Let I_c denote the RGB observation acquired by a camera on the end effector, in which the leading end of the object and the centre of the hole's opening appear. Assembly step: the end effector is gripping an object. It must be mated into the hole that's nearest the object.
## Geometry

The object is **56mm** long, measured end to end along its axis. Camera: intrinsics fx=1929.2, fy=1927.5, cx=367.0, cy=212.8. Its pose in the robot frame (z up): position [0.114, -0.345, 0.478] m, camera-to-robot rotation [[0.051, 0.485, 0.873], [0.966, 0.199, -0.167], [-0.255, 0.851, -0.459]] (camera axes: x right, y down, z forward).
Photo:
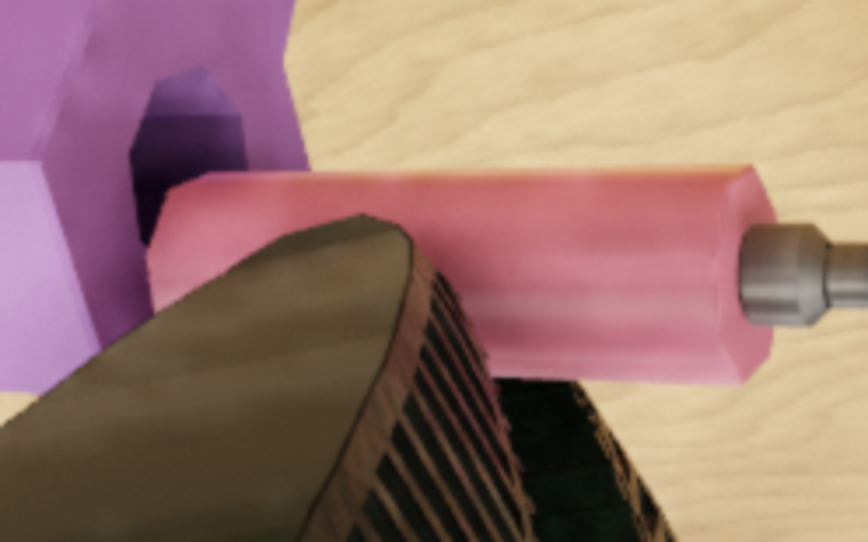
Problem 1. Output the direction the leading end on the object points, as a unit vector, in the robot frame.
[0.37, -0.93, 0.01]
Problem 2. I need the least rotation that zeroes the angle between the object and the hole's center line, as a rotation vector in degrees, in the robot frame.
[1, 0, 0]
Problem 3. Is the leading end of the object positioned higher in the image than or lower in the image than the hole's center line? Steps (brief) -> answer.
Leading end at x=198, y=268, hole at x=192, y=174
Gap along the axis ≈ 1.7 mm
Pushed straight in, it lands at x=177, y=267
Its miss has a component of 93.0 px toward the bottom of the picture
Scale that way ≈ 14.73 px/mm
Offset = 93.0 / 14.73 = 6.3 mm
Answer: lower
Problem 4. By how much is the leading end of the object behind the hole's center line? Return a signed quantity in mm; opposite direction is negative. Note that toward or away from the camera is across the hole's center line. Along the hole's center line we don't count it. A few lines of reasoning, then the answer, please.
Leading end at x=198, y=268, hole at x=192, y=174
Gap along the axis ≈ 1.7 mm
Pushed straight in, it lands at x=177, y=267
Its miss has a component of 14.9 px toward the viewer
Scale that way ≈ 8.24 px/mm
Offset = 14.9 / 8.24 = 1.8 mm
Answer: -1.8
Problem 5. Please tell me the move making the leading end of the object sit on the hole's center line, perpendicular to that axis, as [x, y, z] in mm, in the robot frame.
[-1.6, -0.6, -6.3]
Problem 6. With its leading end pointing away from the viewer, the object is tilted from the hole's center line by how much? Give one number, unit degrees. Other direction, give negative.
0
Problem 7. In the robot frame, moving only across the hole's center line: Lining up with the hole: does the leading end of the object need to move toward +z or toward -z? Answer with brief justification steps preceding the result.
Move toward the bottom of the picture ≈ -6.3 mm, along [0.48, 0.19, 0.86]
Move away from the viewer ≈ 1.8 mm, along [0.80, 0.31, -0.52]
z: -6.3 × 0.86 + 1.8 × -0.52 = -6.4 mm
Answer: -z
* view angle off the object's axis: 57 degrees
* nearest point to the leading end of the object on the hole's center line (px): x=214, y=174
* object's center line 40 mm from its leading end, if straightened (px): x=785, y=282
